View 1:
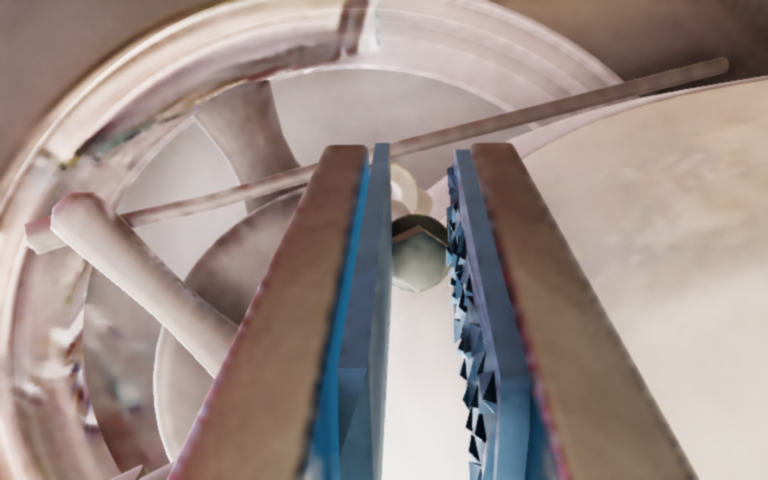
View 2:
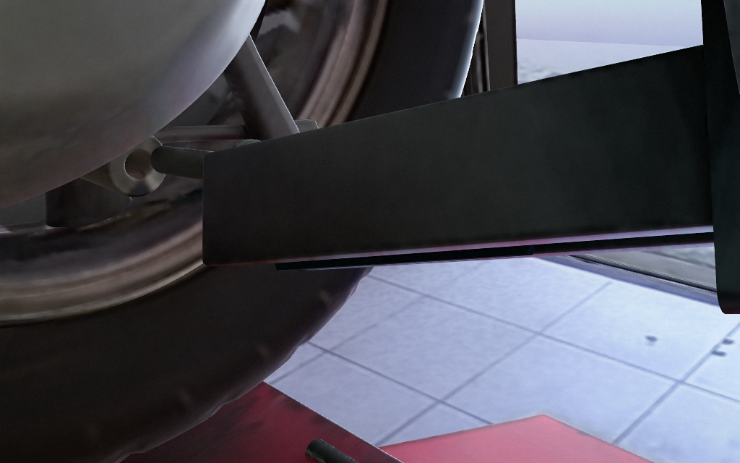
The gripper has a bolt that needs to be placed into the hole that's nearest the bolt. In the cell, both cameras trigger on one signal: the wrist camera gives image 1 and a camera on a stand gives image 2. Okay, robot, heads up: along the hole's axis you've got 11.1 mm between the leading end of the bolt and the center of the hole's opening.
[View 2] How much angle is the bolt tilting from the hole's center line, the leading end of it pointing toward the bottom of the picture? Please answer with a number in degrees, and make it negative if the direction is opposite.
4
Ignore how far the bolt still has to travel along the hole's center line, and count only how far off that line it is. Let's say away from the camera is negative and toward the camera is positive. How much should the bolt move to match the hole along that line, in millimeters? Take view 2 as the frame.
-1.4 mm
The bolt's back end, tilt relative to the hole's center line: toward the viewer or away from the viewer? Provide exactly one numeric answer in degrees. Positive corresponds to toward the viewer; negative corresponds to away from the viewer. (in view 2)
2
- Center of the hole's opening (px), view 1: [384, 196]
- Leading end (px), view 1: [393, 214]
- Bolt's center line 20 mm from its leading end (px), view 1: [404, 234]
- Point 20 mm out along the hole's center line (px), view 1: [390, 203]
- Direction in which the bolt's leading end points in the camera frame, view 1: [-0.08, -0.21, 0.97]
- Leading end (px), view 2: [161, 159]
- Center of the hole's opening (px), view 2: [139, 165]
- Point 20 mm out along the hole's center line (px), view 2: [184, 179]
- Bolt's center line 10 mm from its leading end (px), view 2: [184, 162]
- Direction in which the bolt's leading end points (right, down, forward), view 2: [-0.67, -0.13, 0.73]
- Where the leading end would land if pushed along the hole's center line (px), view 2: [137, 152]
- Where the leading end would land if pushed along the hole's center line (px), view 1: [390, 209]
